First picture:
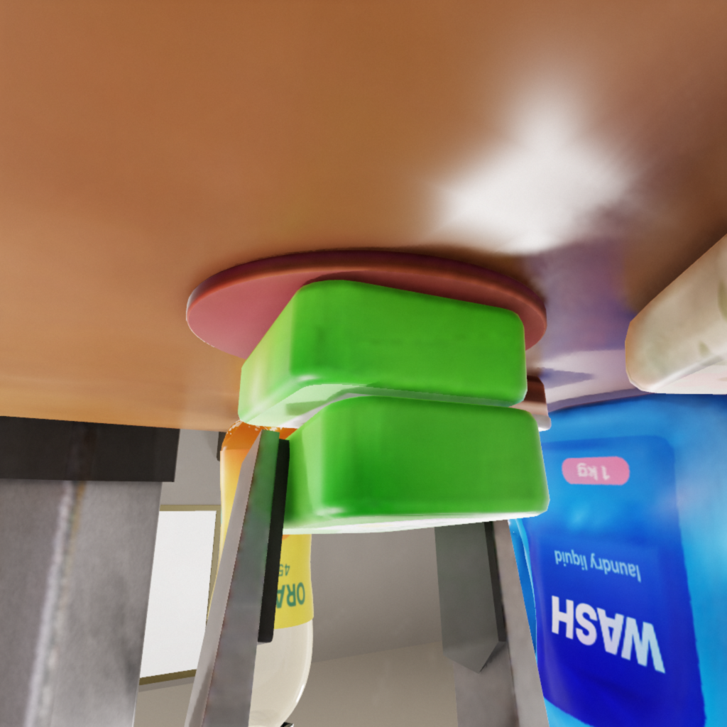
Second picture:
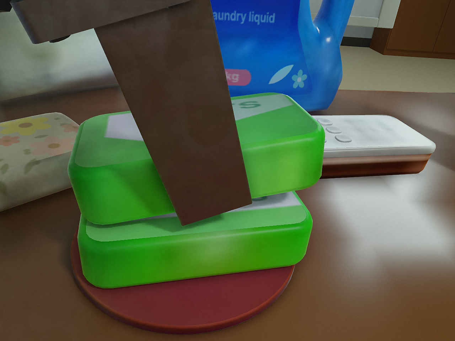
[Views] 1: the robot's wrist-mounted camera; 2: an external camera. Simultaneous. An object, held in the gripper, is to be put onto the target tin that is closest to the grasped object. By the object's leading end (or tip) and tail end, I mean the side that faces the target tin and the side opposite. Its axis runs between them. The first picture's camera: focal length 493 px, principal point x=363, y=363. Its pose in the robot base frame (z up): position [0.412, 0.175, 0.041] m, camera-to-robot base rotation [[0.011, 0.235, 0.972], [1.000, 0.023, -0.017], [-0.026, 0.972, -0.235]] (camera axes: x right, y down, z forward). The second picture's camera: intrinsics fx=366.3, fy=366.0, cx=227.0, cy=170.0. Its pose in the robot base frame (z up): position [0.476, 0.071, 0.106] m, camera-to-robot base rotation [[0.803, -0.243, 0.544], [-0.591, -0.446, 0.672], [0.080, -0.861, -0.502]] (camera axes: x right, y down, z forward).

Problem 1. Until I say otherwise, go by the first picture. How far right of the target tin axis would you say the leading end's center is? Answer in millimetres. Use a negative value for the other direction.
3.6
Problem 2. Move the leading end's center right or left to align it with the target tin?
left
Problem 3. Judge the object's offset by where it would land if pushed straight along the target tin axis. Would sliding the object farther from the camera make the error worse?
Yes
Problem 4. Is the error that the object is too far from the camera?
Yes
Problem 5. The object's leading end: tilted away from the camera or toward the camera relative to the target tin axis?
away
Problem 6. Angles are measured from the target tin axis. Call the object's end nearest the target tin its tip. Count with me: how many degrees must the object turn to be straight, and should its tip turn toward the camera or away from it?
7 degrees, toward the camera.
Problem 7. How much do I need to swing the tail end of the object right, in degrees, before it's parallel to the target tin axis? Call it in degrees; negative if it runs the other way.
-3
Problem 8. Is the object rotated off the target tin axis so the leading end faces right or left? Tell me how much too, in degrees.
left, 3°
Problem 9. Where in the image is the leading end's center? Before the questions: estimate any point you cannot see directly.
x=368, y=442
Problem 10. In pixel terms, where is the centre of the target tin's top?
x=355, y=416
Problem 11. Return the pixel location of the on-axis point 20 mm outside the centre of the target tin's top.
x=353, y=494
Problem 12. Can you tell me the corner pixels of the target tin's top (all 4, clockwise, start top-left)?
x=234, y=425, x=303, y=377, x=545, y=402, x=380, y=434
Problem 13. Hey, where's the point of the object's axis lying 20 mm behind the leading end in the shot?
x=371, y=520
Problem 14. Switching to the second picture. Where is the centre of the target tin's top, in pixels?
x=196, y=193
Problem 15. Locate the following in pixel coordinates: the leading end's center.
x=200, y=173
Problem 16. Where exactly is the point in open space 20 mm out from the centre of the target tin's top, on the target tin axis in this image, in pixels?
x=198, y=148
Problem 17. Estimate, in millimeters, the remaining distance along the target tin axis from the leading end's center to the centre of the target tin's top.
6.5 mm
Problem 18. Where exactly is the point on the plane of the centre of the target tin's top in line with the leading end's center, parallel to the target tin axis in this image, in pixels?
x=199, y=186
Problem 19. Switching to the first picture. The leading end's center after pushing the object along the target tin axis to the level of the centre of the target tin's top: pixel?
x=369, y=418
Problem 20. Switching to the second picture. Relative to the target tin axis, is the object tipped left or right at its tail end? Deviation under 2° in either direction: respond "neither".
left
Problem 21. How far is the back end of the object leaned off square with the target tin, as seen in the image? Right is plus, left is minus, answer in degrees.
-8°
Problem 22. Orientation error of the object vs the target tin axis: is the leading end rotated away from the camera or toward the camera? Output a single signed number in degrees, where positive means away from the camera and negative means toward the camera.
1
